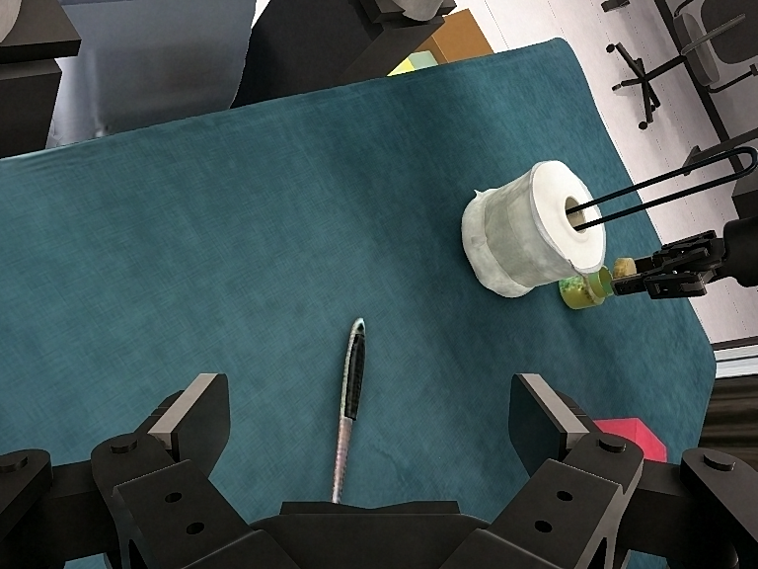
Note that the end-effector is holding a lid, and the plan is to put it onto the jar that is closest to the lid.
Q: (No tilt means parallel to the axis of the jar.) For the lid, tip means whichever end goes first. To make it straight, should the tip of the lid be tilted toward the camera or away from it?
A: The tip should be tilted 5° away from the camera.
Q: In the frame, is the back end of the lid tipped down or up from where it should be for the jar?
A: down
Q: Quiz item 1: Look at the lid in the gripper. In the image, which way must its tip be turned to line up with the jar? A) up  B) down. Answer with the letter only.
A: B
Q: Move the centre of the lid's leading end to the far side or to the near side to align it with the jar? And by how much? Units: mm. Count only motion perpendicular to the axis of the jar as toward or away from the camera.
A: Unclear from this view: somewhere between 10 mm to the near side and 3 mm to the far side. I'd look again from closer, or from another side.
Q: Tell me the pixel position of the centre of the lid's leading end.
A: (619, 276)
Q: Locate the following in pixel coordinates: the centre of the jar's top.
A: (606, 280)
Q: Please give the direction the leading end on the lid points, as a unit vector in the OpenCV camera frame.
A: [-0.73, 0.03, 0.68]
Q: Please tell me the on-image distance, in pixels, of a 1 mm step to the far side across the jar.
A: 0.3
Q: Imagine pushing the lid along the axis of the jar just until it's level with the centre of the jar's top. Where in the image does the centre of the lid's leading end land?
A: (606, 280)
